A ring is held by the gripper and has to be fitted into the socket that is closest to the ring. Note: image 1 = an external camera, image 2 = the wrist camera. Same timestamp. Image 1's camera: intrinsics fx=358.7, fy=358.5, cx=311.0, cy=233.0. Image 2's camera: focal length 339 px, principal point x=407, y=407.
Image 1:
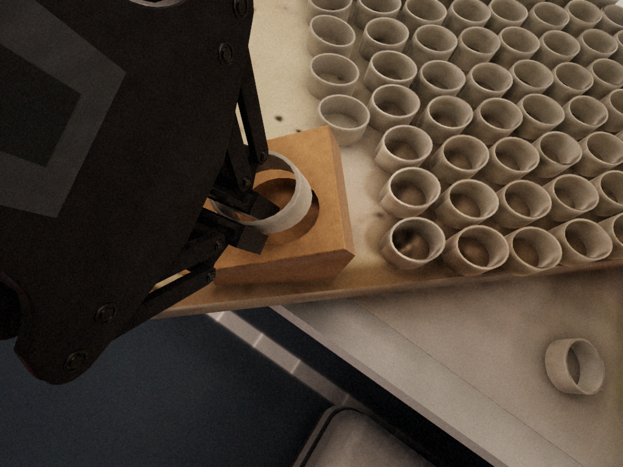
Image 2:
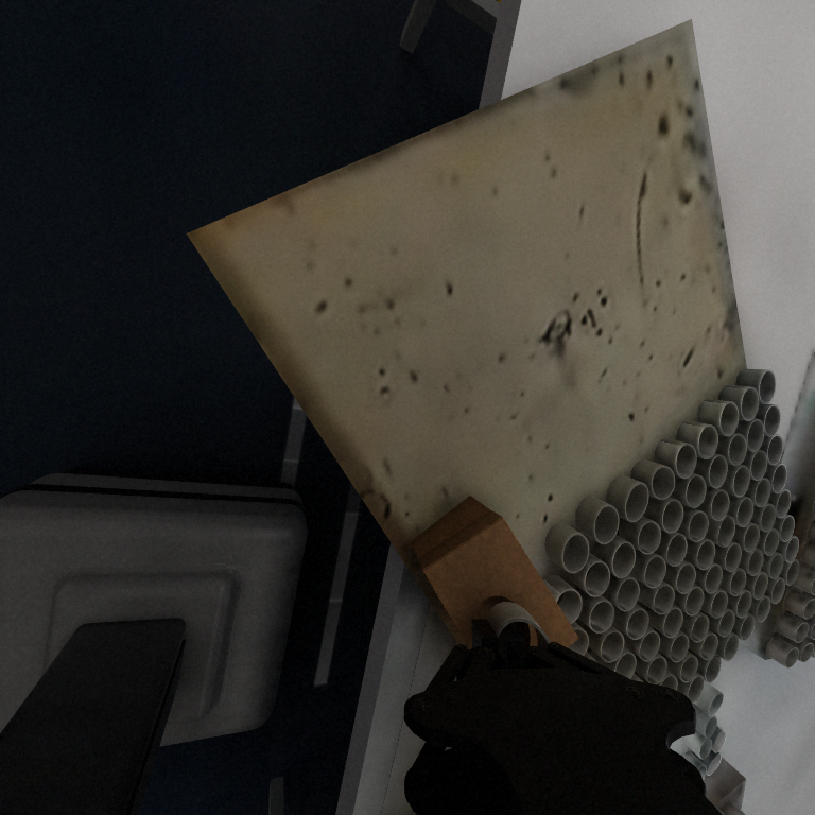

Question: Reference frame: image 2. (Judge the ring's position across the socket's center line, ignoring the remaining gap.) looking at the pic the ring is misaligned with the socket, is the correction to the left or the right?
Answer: to the left
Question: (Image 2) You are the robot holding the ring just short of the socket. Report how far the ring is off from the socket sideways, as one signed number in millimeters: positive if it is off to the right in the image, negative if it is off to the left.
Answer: +2.3 mm
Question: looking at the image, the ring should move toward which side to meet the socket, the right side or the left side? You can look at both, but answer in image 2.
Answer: the left side
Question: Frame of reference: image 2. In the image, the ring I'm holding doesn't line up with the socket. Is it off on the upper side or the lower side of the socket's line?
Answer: upper
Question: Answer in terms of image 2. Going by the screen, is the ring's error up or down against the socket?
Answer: The error is up on the screen.
